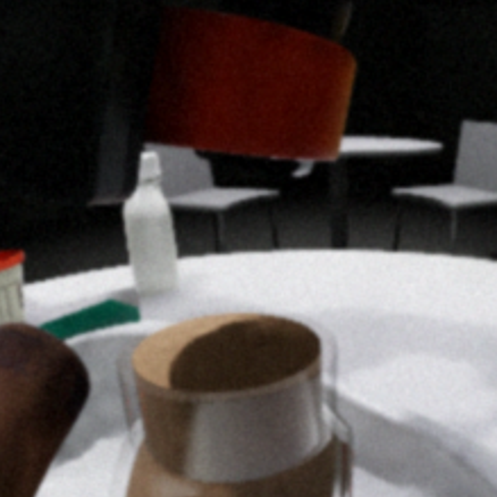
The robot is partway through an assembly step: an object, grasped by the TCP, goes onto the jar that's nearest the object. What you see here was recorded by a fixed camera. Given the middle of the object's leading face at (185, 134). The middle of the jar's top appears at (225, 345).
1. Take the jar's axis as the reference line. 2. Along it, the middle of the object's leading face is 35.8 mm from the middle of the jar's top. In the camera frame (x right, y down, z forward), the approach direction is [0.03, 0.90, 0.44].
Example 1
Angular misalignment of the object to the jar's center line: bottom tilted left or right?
left

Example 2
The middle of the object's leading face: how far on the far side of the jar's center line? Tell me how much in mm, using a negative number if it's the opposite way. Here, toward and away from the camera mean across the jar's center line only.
-5.9
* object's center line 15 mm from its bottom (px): (202, 31)
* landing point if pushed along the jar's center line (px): (205, 362)
